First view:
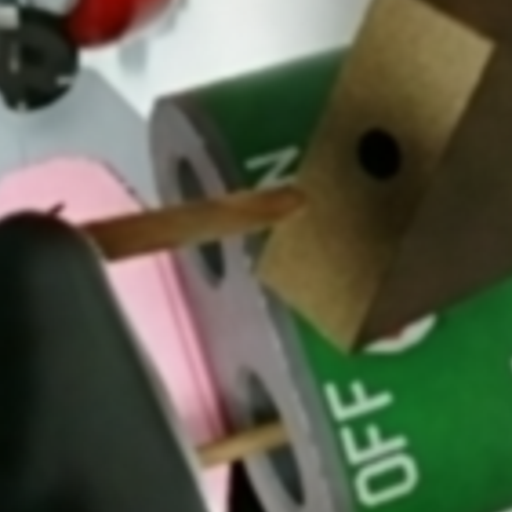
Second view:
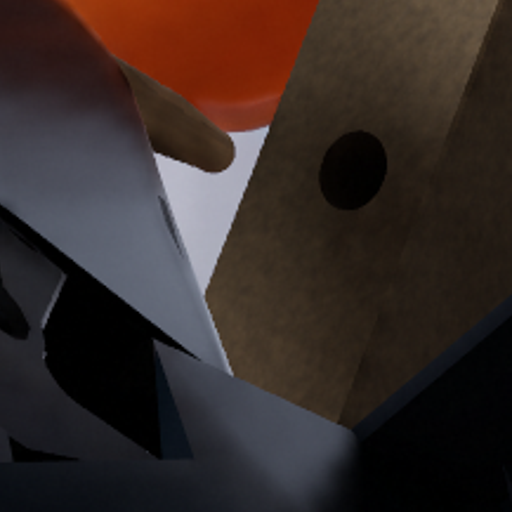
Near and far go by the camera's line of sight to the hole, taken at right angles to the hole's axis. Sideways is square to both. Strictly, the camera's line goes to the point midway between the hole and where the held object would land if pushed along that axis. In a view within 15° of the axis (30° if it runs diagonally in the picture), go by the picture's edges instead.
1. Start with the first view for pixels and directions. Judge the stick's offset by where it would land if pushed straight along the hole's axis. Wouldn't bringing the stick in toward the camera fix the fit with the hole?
Yes

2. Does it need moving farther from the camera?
No.

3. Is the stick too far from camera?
Yes

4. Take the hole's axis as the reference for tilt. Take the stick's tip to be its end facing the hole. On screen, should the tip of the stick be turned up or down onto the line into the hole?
up

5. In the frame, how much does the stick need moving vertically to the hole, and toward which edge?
2.9 mm, toward the top edge

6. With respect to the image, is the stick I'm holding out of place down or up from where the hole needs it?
down

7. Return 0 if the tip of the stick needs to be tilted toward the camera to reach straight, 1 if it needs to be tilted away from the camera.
0

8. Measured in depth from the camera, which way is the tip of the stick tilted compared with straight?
Away from the camera

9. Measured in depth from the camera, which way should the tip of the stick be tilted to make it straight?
Toward the camera
